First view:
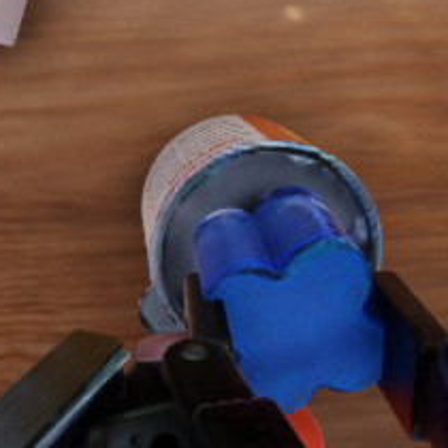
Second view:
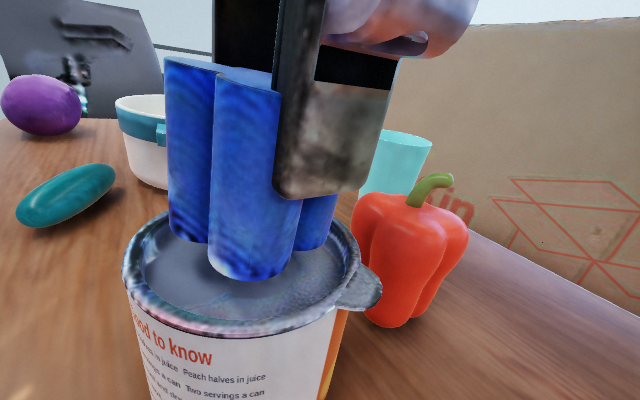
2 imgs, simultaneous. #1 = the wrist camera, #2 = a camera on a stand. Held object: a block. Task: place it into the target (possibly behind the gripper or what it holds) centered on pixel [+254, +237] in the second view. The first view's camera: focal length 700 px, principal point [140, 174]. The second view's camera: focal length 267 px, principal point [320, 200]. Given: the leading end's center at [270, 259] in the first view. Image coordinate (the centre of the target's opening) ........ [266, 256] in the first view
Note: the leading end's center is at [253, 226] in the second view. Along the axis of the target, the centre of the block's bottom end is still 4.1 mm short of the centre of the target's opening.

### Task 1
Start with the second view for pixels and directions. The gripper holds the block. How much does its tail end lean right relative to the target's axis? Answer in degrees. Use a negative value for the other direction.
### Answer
+4
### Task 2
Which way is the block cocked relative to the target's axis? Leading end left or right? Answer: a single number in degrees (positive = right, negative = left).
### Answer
-4
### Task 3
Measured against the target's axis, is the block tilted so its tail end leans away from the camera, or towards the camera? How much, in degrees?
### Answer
2° towards
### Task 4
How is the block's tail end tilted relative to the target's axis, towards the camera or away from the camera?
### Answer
Towards
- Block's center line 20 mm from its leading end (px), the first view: [283, 292]
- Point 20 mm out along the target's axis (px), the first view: [284, 282]
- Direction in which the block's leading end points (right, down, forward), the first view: [0.02, -0.27, 0.96]
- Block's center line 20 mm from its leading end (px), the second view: [262, 162]
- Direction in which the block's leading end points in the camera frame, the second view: [-0.22, 0.87, 0.44]
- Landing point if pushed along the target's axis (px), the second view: [253, 238]
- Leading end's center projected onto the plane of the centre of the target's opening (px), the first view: [266, 254]
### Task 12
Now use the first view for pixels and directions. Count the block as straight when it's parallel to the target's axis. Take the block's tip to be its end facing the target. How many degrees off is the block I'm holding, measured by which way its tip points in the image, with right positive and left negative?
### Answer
4°
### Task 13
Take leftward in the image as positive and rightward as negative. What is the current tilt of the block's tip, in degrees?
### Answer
-4°
